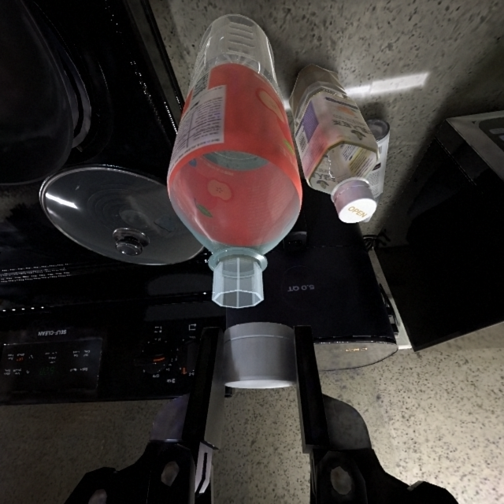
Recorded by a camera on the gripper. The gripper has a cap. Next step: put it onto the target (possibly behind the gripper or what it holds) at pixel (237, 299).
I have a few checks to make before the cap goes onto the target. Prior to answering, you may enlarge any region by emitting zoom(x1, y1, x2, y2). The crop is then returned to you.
zoom(200, 260, 350, 410)
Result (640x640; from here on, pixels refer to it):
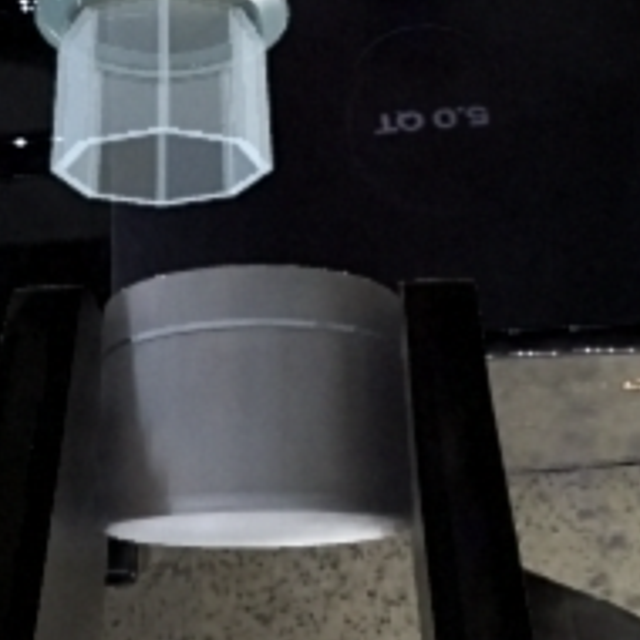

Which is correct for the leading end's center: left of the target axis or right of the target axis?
right

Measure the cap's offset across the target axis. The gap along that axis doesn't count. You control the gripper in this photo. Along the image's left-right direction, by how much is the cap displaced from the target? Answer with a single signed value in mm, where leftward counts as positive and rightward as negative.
-9.7 mm

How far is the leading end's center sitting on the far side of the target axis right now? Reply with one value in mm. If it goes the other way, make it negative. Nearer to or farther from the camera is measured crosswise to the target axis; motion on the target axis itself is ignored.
-3.9

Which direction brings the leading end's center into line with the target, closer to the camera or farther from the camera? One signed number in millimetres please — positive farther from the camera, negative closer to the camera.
3.9

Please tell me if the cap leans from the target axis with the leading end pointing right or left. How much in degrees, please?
right, 1°

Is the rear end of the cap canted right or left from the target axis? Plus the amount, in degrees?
left, 1°

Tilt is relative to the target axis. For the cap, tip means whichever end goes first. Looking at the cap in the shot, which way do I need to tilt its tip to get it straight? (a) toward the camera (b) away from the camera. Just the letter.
a

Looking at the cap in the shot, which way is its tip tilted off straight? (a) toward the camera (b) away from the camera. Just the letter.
b
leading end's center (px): x=252, y=311
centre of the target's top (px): x=162, y=170
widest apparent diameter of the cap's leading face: 298 px
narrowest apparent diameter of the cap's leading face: 88 px
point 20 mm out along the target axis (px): x=161, y=348
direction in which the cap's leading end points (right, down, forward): [-0.01, -0.81, 0.59]
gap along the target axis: 17.3 mm
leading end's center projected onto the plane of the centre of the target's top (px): x=245, y=155
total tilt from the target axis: 4°
